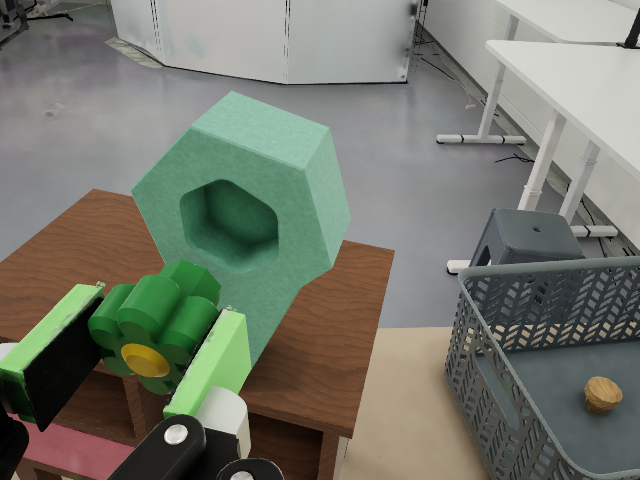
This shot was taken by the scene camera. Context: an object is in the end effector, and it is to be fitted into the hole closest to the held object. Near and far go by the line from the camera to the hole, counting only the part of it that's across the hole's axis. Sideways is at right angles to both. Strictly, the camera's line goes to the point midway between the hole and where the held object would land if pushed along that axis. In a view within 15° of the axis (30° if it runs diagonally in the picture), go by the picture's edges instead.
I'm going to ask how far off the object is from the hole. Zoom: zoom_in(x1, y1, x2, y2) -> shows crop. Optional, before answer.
zoom_in(100, 180, 400, 480)
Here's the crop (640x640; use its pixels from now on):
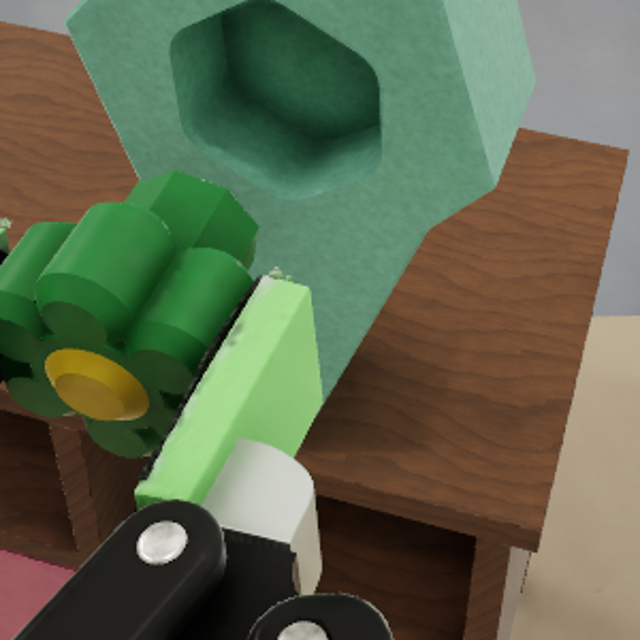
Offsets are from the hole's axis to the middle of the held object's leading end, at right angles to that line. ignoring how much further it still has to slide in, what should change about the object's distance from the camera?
make it closer
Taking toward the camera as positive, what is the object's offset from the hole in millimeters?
-1.8 mm
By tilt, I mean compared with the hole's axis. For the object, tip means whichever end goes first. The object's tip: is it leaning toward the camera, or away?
toward
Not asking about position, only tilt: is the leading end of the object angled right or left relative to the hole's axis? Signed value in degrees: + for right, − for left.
-3
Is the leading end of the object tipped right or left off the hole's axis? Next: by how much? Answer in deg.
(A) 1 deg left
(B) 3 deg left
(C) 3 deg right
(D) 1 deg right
B
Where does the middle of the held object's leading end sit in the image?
(197, 220)
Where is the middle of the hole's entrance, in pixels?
(276, 105)
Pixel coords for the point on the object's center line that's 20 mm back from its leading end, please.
(138, 317)
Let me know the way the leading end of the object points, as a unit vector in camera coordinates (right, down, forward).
[0.24, -0.63, 0.74]
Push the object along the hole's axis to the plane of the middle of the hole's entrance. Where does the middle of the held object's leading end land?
(274, 113)
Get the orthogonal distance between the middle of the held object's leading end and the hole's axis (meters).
0.0019
